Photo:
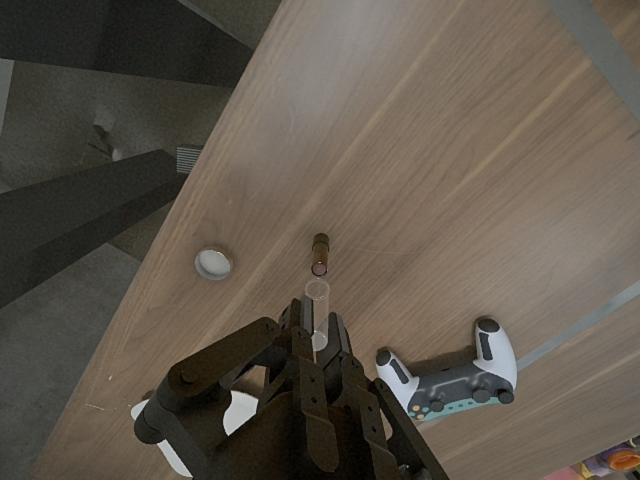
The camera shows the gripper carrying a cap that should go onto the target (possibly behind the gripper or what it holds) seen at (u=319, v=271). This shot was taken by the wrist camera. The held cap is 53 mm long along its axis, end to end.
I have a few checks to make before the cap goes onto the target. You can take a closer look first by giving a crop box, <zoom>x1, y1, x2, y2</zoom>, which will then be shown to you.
<zoom>270, 230, 370, 330</zoom>
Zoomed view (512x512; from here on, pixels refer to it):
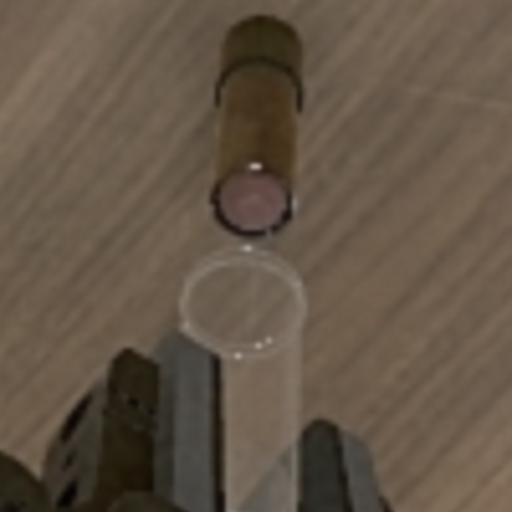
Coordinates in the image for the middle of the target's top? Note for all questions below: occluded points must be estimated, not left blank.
(251,213)
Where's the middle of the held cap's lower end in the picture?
(243,297)
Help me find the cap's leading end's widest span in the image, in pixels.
122 px
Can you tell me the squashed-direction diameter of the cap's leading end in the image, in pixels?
99 px
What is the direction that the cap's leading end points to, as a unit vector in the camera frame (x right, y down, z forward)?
[0.04, -0.45, 0.89]
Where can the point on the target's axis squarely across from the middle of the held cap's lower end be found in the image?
(243,335)
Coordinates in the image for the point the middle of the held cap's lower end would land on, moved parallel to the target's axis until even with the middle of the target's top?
(252,178)
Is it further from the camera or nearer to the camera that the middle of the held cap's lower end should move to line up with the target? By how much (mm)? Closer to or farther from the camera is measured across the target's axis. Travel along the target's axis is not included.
further, 7.0 mm
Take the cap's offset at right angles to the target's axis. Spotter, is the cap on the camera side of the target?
Yes
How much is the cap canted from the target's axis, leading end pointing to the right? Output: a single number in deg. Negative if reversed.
0
